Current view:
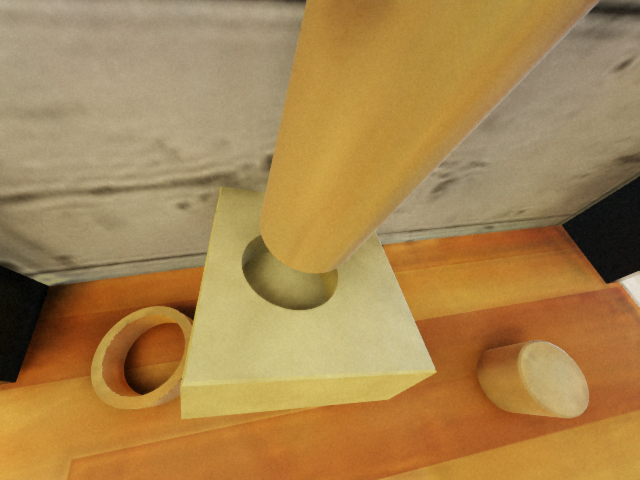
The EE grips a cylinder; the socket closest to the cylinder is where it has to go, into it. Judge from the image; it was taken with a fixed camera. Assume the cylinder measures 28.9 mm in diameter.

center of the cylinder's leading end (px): [309, 227]
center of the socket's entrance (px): [292, 265]
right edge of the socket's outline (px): [337, 284]
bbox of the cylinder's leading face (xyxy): [259, 188, 354, 273]
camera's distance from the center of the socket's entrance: 8.2 cm
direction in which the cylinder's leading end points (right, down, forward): [-0.31, 0.47, 0.82]
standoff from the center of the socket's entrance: 1.44 cm
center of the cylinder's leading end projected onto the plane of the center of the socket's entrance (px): [295, 258]

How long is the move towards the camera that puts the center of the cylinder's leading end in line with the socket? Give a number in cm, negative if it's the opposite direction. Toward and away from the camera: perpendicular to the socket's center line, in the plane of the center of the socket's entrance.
0.34

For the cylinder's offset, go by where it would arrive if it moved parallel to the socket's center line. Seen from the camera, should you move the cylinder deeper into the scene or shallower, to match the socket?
Shallower

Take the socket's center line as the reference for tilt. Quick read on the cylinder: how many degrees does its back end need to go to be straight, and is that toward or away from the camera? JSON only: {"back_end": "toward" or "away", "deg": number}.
{"back_end": "away", "deg": 16}

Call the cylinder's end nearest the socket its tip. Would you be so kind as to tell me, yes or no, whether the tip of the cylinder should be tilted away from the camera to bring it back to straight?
No

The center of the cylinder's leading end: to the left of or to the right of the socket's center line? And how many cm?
0.01 cm right
